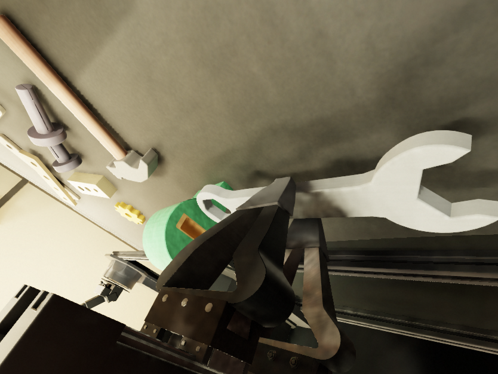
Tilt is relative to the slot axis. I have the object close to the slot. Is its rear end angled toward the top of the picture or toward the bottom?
Bottom

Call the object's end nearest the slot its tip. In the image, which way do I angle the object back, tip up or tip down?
Tip down

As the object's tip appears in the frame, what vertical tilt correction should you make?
Tip tilted down

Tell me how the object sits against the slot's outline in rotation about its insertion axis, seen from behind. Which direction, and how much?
Clockwise, 5 degrees

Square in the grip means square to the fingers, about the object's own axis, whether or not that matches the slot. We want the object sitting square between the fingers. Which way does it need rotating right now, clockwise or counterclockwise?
It needs rotating counterclockwise, by 5°.

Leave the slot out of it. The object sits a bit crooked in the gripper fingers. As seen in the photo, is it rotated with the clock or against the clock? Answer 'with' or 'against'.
with

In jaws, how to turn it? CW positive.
-5°

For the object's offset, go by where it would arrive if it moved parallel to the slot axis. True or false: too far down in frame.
False

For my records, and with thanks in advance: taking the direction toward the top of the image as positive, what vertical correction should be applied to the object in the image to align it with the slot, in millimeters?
-22.0 mm

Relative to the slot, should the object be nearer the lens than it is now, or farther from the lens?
Farther

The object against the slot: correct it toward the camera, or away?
away

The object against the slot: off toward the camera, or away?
toward the camera
